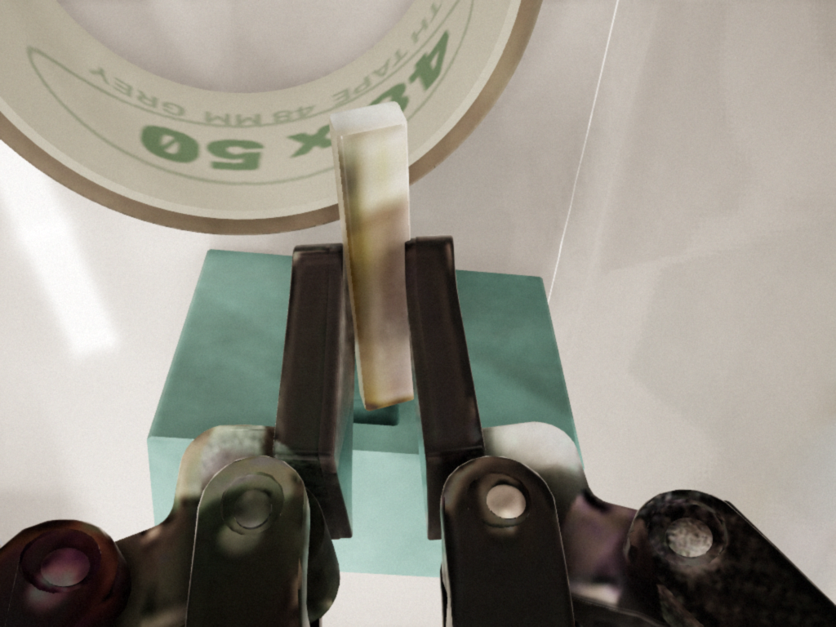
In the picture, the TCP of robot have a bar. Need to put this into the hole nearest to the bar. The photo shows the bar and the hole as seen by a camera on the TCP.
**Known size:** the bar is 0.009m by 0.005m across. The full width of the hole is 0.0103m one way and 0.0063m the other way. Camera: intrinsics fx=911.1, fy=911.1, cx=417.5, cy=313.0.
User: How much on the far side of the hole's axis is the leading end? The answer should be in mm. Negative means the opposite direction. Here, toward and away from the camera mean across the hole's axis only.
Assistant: -2.6
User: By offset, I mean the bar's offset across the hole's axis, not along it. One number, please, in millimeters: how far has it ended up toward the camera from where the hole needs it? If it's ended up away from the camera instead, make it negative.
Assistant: +2.6 mm
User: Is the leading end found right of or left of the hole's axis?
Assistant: right
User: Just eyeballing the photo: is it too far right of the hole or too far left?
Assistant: It's too far right.
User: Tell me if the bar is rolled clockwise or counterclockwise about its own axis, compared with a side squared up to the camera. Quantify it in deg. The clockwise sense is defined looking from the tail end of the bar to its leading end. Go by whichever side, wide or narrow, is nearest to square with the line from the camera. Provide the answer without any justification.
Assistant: counterclockwise, 12 deg
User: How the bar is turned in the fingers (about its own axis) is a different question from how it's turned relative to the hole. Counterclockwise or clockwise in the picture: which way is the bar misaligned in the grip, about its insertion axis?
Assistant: counterclockwise
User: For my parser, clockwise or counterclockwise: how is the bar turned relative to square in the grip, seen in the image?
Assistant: counterclockwise
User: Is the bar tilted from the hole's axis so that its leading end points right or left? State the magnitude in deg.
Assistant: right, 6 deg
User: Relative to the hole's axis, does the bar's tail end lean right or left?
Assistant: left
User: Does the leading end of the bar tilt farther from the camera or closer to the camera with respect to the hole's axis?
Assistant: farther
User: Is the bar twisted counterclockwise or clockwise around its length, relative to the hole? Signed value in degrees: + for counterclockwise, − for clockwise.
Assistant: 17
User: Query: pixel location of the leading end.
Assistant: (387, 395)
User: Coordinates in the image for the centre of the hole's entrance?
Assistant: (370, 412)
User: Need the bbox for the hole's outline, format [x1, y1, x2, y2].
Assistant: [340, 398, 399, 426]
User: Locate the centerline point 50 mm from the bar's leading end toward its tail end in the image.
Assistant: (371, 174)
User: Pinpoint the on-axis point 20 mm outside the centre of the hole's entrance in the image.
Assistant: (380, 322)
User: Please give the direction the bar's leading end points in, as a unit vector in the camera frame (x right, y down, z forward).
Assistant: [0.02, 0.64, 0.77]
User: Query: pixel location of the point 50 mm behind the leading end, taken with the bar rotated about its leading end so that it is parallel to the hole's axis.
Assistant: (419, 126)
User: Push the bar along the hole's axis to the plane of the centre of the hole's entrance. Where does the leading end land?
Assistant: (384, 423)
